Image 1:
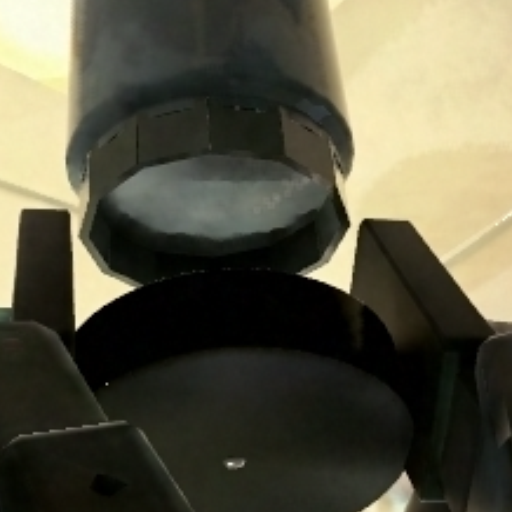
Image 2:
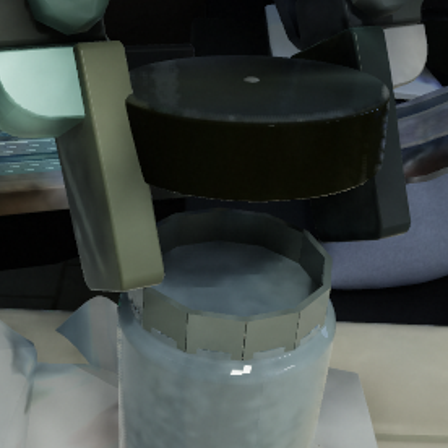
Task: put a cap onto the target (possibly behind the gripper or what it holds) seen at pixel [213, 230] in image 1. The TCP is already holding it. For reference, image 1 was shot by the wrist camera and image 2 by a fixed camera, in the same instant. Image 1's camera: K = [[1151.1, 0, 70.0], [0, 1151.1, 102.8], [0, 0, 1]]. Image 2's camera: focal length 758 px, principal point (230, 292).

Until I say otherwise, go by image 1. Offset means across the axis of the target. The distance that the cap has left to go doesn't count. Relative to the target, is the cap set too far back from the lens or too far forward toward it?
Too far back from the lens, 1.9 mm.
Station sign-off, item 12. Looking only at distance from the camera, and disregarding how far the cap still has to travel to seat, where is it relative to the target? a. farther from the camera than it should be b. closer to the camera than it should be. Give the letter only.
a
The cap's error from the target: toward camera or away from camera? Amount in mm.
Away from camera, 1.9 mm.
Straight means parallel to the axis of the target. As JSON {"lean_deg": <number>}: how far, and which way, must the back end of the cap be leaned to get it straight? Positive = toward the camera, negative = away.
{"lean_deg": -8}
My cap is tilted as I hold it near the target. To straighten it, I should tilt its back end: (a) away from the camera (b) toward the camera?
a
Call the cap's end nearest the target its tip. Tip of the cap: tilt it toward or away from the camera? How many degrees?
Toward, 8°
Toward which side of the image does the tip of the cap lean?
Left
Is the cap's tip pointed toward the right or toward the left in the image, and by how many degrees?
Toward the left, 2°
